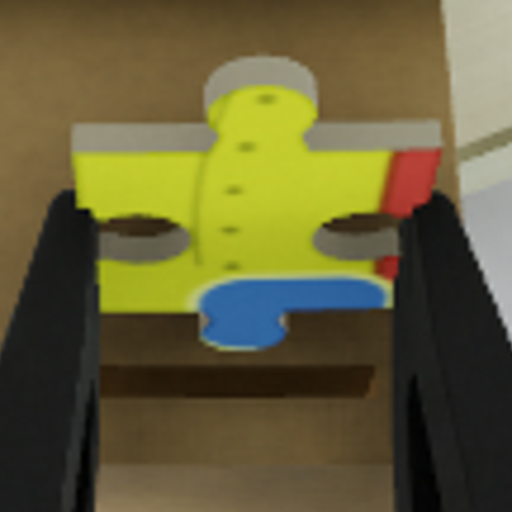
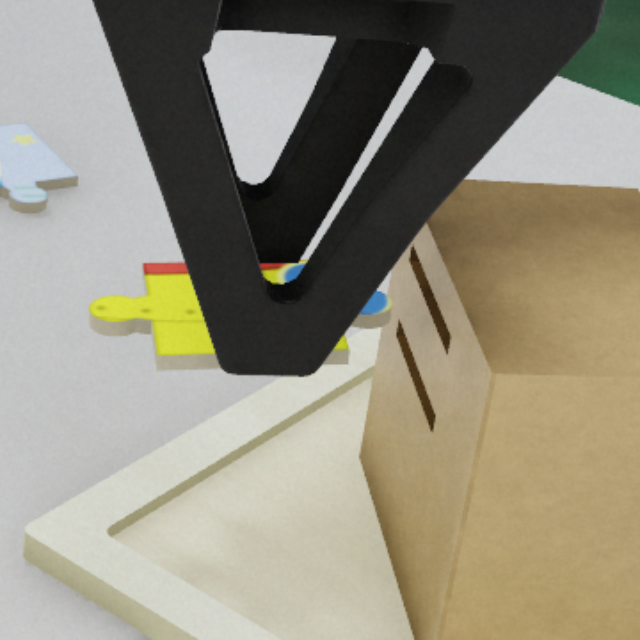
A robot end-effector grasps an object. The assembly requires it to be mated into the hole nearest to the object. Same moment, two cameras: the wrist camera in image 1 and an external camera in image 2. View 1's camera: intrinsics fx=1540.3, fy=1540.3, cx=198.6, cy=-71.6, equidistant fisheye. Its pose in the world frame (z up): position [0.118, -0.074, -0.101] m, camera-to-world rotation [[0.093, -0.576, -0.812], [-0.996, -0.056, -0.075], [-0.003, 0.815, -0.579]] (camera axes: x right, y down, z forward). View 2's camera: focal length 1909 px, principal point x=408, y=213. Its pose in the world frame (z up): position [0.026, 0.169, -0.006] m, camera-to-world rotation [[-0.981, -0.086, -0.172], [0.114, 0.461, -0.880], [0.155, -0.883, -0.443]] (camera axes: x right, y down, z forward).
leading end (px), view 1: x=241, y=339
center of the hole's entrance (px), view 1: x=232, y=382
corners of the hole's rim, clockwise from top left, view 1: x=86, y=365, x=377, y=365, x=378, y=396, x=85, y=396
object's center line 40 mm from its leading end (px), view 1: x=259, y=125
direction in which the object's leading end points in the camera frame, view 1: [-0.01, 0.64, 0.77]
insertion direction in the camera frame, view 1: [-0.01, 0.58, 0.82]
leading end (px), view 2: x=391, y=307
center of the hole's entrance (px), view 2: x=429, y=297
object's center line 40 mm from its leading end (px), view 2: x=137, y=315
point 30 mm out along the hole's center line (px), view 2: x=242, y=290
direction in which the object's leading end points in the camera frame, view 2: [0.98, -0.02, 0.21]
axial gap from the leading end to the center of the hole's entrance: 5.6 mm
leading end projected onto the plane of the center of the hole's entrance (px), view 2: x=425, y=309
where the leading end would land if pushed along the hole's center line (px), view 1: x=239, y=357

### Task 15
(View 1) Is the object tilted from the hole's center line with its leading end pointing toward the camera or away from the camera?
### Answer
toward

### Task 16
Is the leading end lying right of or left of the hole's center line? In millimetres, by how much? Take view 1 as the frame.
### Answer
right, 0.4 mm

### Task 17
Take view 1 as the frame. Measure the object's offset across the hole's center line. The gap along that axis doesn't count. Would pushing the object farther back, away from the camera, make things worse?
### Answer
Yes

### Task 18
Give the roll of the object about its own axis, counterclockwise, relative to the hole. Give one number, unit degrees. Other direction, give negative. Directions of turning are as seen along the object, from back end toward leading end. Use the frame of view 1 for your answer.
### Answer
+1

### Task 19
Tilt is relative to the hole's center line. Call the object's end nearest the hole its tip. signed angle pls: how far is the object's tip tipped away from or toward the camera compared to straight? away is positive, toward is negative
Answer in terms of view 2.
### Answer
-2°

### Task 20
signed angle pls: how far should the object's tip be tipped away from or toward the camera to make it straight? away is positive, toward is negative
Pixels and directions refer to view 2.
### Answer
+2°
